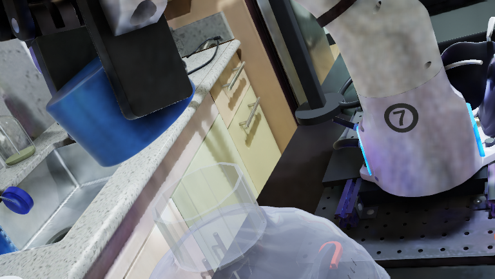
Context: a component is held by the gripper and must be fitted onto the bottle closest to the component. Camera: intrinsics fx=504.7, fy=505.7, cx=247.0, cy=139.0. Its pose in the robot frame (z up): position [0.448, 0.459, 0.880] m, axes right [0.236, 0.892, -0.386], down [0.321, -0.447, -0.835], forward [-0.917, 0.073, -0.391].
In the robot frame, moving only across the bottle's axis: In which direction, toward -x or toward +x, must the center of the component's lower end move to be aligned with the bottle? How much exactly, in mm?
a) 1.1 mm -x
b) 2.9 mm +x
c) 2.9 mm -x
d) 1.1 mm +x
b
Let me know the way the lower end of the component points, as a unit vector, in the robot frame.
[0.01, 0.23, -0.97]
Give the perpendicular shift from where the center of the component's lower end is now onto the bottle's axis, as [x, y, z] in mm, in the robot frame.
[2.9, 3.8, 0.0]
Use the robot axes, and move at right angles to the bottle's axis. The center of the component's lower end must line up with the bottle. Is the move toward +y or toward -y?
+y
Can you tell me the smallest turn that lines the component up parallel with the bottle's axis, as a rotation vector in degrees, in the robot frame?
[-13, 1, 0]
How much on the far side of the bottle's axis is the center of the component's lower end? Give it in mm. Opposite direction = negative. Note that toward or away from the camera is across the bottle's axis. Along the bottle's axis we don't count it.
3.2
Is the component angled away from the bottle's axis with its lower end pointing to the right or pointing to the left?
Right
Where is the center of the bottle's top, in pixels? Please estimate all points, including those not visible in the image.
(196, 191)
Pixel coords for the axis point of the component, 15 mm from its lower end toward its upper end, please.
(119, 92)
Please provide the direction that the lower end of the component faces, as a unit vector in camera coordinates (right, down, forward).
[0.58, 0.72, 0.39]
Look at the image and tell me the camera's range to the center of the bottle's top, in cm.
18.3 cm
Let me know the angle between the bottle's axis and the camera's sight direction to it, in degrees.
64°
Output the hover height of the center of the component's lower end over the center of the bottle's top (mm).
28.8 mm
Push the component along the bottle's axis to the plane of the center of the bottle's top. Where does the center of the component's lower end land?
(185, 192)
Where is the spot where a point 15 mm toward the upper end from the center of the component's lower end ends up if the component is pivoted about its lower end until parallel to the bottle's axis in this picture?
(128, 86)
